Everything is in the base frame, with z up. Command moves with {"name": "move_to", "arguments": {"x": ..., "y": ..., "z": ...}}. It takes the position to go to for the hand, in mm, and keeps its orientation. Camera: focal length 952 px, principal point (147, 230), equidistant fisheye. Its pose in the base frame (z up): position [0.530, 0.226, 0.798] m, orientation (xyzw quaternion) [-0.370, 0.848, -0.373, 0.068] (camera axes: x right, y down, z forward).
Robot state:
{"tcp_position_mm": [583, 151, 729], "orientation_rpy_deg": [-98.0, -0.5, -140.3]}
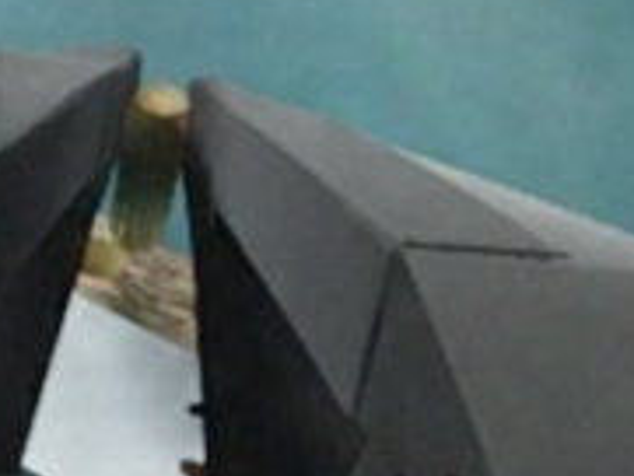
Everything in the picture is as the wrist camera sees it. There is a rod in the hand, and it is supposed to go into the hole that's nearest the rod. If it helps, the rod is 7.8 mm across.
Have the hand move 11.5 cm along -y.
{"name": "move_to", "arguments": {"x": 583, "y": 36, "z": 729}}
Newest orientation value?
[-98.0, -0.5, -140.3]
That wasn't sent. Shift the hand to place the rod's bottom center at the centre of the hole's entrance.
{"name": "move_to", "arguments": {"x": 588, "y": 152, "z": 722}}
